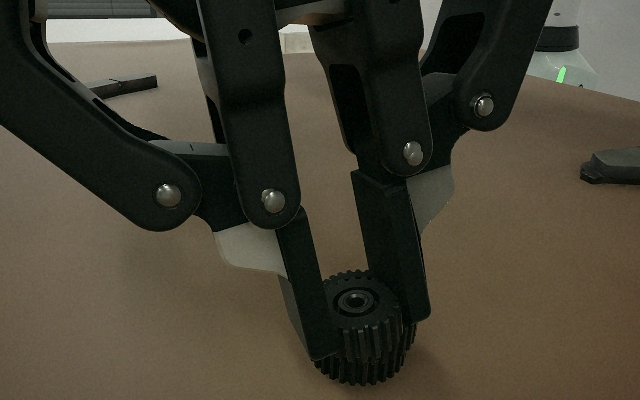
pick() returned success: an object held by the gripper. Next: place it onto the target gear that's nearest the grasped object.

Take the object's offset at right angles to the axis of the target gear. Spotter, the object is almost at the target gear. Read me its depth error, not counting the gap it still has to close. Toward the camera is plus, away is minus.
+20 mm
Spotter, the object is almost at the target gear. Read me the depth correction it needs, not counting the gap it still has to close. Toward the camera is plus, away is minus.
-20 mm
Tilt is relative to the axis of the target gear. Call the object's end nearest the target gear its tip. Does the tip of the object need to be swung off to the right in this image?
No.
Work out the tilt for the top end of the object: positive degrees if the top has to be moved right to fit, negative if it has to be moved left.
+10°
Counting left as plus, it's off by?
1 mm
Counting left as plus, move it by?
-1 mm
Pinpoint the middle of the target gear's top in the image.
[365, 298]
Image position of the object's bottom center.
[360, 330]
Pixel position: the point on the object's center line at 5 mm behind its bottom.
[357, 315]
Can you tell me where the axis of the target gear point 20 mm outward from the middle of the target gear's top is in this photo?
[370, 243]
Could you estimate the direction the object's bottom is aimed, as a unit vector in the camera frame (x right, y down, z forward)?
[0.15, 0.90, 0.41]
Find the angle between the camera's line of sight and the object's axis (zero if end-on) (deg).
49
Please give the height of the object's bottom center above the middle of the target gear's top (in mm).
5
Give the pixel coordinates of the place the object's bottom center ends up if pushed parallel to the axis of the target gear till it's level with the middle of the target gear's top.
[358, 345]
